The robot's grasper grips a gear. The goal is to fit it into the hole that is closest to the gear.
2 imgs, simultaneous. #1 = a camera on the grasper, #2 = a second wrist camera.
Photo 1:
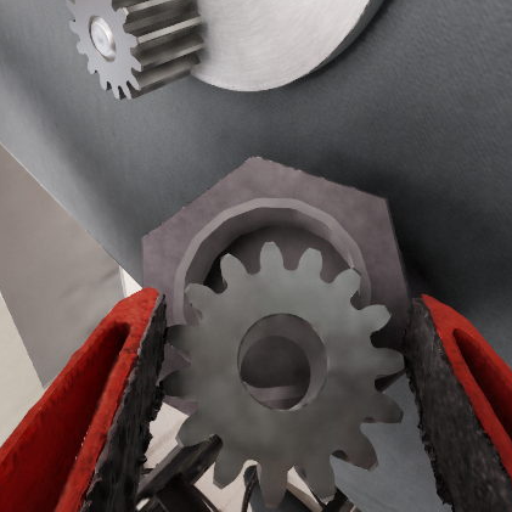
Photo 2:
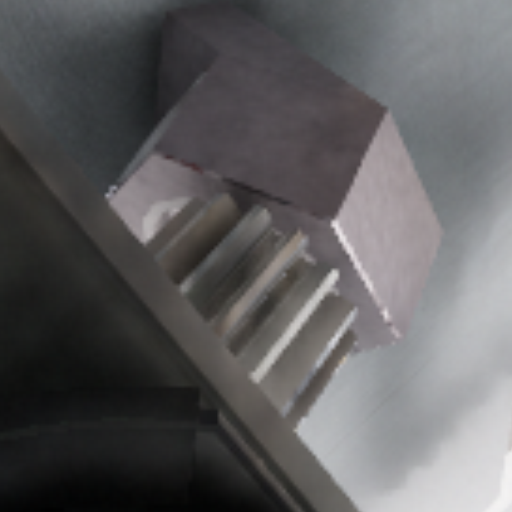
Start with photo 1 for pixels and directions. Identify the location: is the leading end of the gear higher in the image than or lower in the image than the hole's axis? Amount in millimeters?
Lower, 19.1 mm

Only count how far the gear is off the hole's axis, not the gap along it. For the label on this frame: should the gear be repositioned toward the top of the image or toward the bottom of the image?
Top

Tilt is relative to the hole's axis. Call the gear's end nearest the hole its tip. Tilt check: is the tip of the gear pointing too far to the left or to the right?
left

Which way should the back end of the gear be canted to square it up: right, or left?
It should be canted left.

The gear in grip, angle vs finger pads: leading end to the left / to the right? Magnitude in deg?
Left, 0.6°

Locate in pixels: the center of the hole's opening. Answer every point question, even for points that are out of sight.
x=268, y=290

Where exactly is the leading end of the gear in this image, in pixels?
x=275, y=372

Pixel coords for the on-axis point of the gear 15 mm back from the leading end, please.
x=279, y=366

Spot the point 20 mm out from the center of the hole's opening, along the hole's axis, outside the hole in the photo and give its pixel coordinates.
x=253, y=271

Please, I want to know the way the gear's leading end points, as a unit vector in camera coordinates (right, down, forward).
[-0.01, 0.45, 0.89]

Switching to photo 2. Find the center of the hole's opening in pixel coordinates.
x=238, y=273

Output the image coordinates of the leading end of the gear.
x=262, y=279

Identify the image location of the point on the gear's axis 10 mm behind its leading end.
x=232, y=315

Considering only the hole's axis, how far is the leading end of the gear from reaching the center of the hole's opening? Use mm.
7.9 mm

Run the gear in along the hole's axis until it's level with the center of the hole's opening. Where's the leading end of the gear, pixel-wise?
x=278, y=248

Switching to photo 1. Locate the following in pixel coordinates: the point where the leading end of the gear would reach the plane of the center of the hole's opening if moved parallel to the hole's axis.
x=280, y=374
